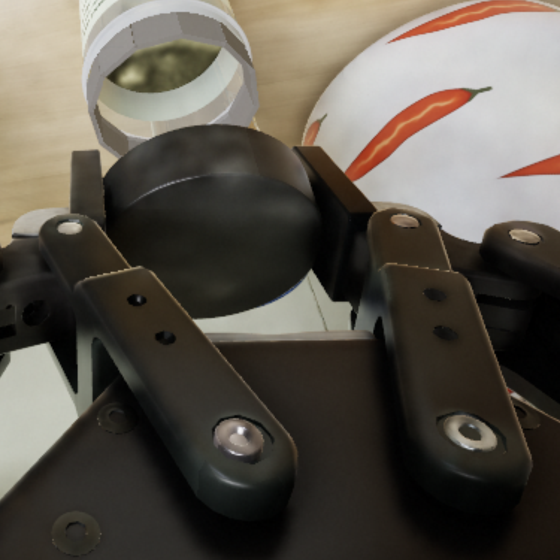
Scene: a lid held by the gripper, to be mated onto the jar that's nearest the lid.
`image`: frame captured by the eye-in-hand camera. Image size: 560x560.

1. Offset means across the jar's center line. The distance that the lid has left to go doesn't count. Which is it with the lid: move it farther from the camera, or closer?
Move it closer to the camera, 7.6 mm.

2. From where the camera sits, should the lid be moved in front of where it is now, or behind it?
in front

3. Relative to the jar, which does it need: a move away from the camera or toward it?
toward
